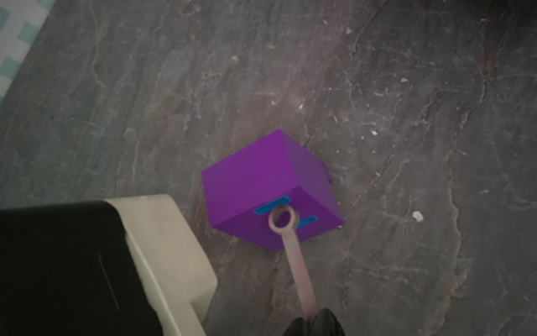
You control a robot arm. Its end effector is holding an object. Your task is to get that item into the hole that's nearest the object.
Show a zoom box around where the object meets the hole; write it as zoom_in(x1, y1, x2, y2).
zoom_in(200, 150, 370, 320)
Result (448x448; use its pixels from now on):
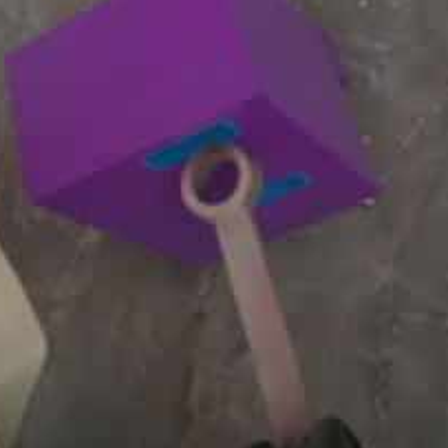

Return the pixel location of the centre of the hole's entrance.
(190, 145)

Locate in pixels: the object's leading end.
(210, 146)

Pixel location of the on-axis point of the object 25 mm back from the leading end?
(244, 256)

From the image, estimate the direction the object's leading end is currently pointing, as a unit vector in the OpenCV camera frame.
[-0.25, -0.81, 0.53]

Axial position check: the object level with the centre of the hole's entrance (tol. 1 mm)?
Yes

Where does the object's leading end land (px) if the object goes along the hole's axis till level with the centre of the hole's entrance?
(209, 143)

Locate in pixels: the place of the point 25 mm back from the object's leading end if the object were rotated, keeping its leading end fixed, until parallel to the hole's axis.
(242, 257)

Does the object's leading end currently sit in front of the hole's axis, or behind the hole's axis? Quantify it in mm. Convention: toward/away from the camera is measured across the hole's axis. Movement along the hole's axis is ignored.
1.6 mm behind

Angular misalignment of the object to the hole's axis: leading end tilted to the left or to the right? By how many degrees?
0.8° left

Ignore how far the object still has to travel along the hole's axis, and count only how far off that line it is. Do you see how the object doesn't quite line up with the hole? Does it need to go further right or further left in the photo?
It needs to go further left.
